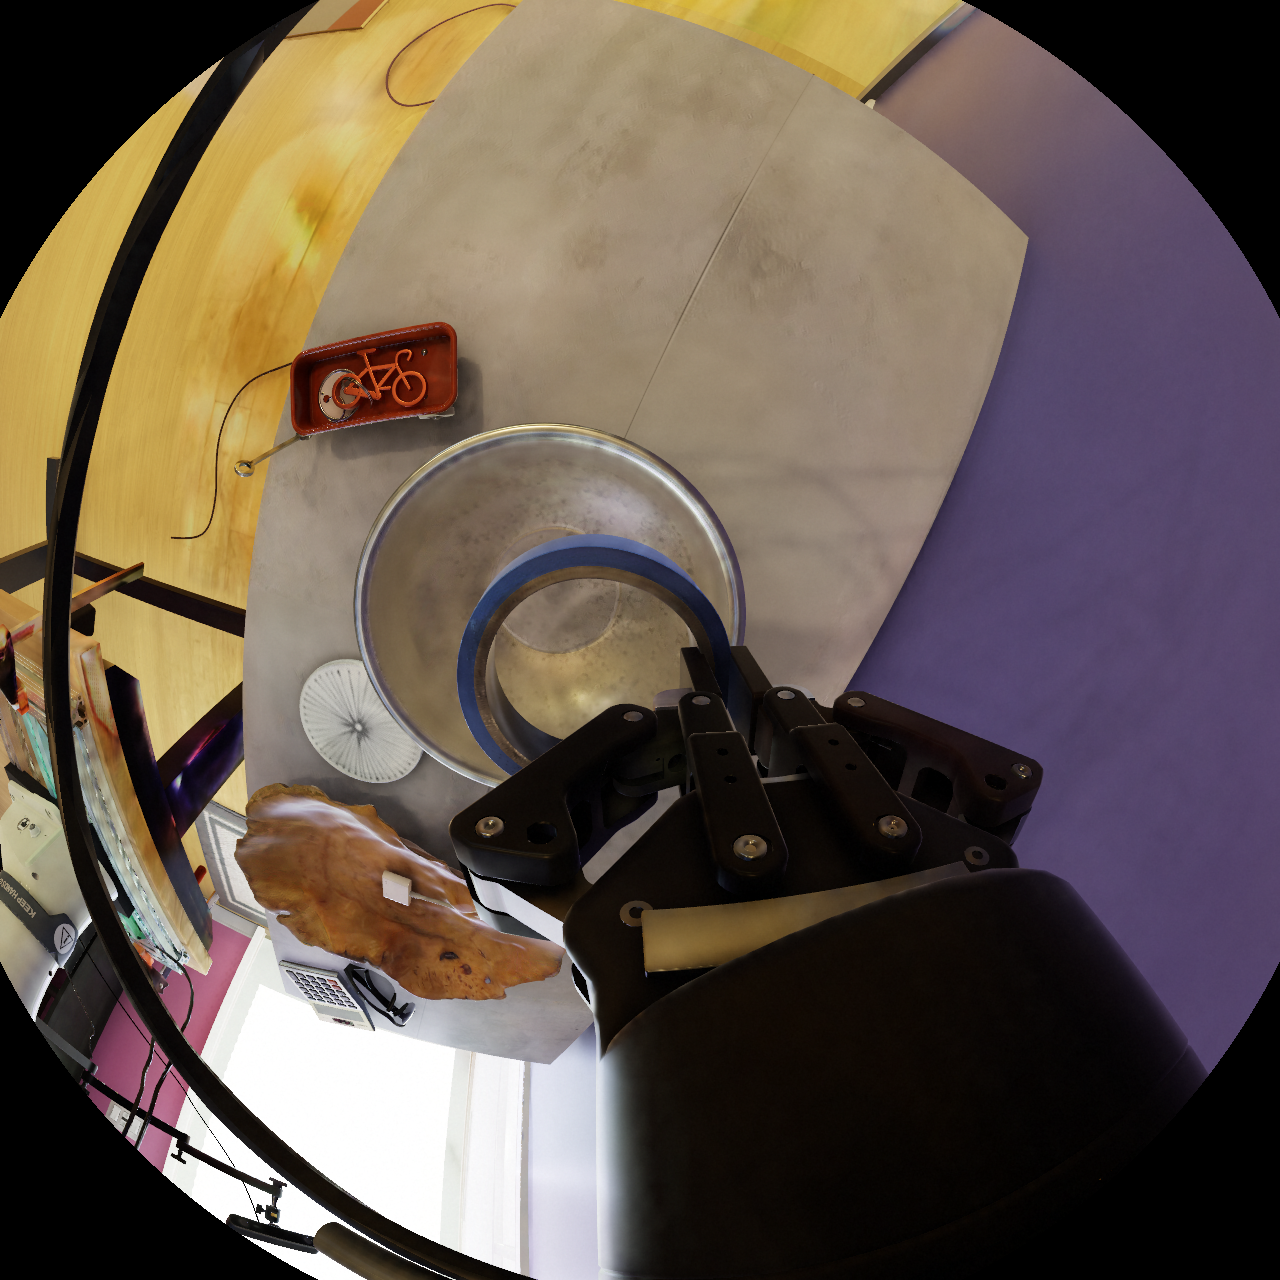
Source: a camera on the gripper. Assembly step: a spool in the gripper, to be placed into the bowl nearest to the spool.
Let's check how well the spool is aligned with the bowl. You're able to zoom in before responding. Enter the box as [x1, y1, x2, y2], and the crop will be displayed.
[140, 210, 850, 920]
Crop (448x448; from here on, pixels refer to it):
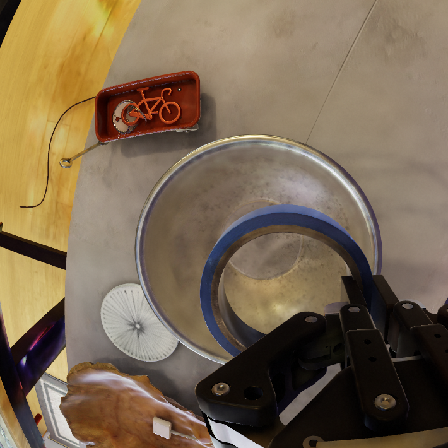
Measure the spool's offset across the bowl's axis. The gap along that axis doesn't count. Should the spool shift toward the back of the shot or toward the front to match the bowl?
Toward the back
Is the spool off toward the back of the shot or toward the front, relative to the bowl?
Toward the front
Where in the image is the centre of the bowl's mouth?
[254, 268]
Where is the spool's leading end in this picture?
[285, 284]
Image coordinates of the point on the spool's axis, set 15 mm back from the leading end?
[285, 295]
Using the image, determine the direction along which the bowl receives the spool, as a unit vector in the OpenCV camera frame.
[-0.10, -0.38, 0.92]
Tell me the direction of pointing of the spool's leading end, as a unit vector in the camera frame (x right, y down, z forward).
[-0.10, -0.37, 0.93]
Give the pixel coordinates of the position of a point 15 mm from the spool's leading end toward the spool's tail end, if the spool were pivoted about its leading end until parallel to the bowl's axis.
[285, 295]
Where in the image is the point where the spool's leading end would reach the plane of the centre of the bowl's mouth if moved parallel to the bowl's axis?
[285, 255]
